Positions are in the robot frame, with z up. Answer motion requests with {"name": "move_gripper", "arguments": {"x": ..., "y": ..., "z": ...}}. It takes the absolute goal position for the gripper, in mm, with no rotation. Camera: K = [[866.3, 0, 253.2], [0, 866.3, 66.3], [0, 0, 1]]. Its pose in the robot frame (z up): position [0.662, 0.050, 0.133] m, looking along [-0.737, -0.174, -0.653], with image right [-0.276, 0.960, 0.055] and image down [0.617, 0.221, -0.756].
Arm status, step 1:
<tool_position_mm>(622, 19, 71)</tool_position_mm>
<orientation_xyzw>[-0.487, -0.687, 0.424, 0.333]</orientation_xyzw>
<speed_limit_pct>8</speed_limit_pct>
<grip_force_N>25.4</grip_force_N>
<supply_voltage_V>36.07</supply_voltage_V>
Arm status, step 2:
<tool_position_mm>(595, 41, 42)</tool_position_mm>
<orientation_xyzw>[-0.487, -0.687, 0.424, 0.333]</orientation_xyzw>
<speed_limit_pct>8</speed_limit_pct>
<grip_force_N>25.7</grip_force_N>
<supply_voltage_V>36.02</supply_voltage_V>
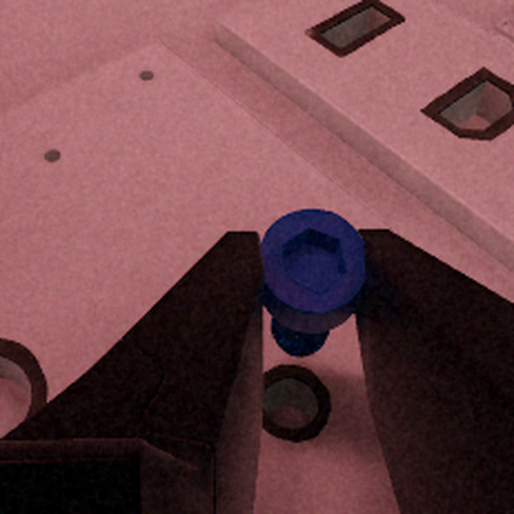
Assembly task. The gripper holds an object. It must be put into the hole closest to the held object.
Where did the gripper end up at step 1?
(622, 19, 71)
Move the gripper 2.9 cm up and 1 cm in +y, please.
{"name": "move_gripper", "arguments": {"x": 595, "y": 51, "z": 71}}
